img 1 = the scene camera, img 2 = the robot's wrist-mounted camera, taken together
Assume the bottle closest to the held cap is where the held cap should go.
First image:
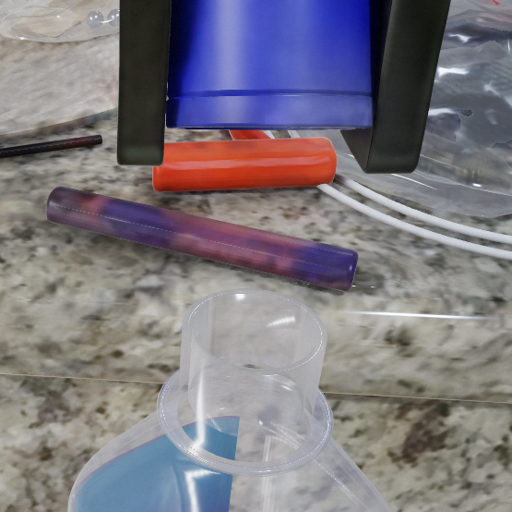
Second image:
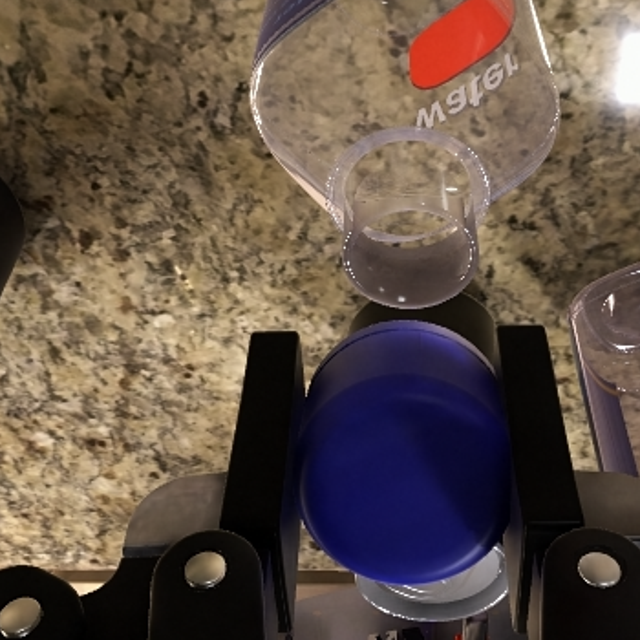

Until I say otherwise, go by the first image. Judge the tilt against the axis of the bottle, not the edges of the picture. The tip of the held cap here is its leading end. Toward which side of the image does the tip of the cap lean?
Right
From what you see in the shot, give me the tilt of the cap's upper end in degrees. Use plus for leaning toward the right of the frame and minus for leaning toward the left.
-5°
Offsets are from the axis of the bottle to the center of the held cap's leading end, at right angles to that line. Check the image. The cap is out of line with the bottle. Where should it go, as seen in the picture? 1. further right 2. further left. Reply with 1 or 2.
1
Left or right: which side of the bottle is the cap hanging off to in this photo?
left
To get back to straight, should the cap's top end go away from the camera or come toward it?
Toward
